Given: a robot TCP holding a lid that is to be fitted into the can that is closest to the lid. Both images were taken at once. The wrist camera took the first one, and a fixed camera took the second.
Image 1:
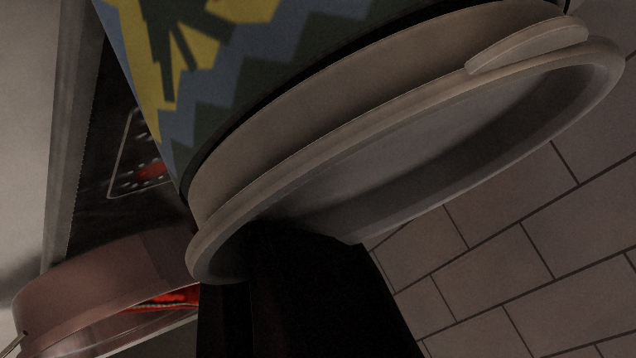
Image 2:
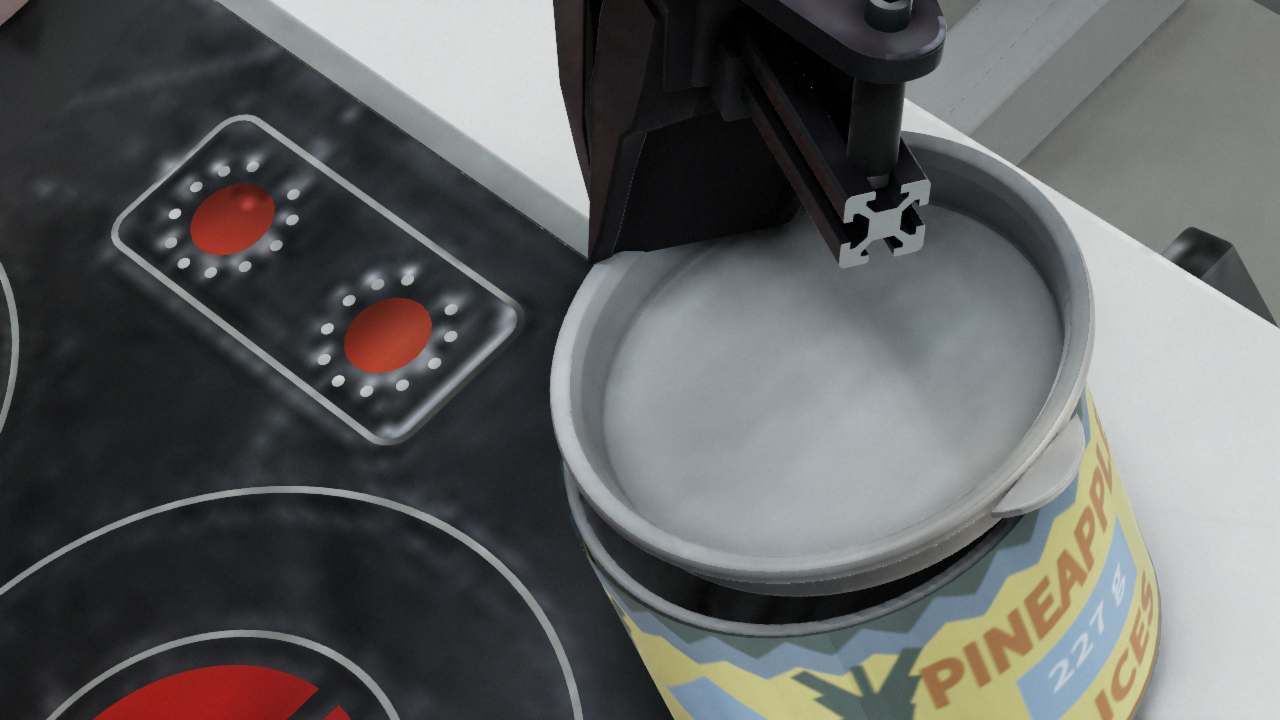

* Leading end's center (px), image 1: (376, 126)
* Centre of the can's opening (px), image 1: (376, 113)
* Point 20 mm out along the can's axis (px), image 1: (439, 231)
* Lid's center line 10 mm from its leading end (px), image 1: (407, 186)
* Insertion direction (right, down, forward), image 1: [-0.44, -0.87, 0.23]
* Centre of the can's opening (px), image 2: (812, 411)
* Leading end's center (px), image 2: (836, 392)
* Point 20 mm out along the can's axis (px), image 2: (768, 312)
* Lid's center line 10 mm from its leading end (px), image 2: (816, 341)
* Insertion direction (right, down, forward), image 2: [0.28, 0.58, 0.76]
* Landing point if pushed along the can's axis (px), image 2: (841, 405)
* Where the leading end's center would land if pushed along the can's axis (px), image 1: (368, 110)
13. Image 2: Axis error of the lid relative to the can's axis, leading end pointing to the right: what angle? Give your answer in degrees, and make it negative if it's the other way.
-2
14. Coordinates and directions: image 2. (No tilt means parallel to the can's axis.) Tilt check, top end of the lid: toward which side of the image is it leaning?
Right
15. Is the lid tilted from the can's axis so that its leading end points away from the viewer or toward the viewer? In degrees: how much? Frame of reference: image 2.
1° toward
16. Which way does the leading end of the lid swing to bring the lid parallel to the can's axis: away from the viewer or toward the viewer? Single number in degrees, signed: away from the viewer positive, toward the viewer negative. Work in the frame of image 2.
1
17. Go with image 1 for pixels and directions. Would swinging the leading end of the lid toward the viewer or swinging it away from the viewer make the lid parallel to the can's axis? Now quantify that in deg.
1° toward
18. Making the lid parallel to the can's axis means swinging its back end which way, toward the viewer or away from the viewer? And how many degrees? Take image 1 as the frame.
1° away
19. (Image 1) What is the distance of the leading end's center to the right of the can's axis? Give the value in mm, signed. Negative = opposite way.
-1
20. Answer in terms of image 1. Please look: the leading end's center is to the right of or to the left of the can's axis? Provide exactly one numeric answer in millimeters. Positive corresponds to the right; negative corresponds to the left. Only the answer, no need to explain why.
-1
